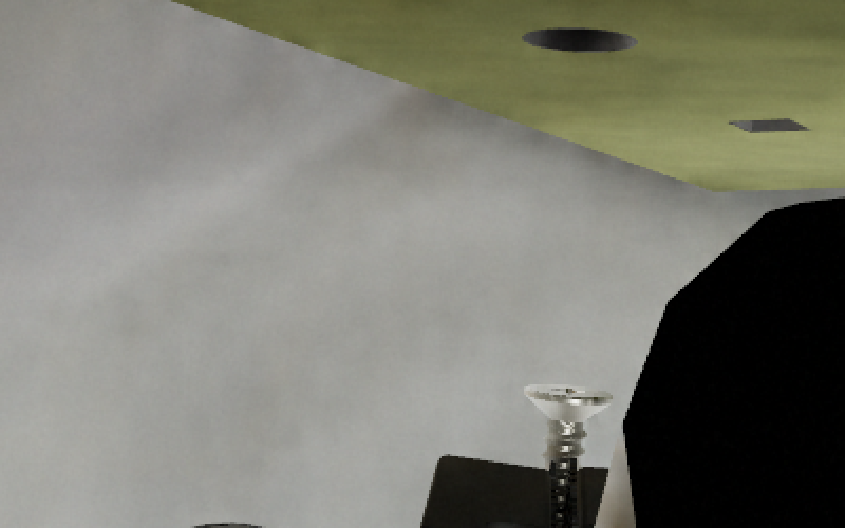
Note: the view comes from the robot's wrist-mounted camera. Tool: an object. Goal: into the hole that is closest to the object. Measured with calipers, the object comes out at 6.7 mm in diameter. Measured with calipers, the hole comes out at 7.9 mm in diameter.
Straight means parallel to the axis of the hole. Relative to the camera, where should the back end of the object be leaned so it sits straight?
Toward the camera
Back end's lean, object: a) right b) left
b
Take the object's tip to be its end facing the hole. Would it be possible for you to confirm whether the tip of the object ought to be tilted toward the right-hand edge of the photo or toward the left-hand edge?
It ought to be tilted toward the left-hand edge.
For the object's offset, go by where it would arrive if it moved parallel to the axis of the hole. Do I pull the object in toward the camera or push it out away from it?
Pull it in toward the camera, 2.2 mm.
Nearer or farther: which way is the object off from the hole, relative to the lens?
Farther
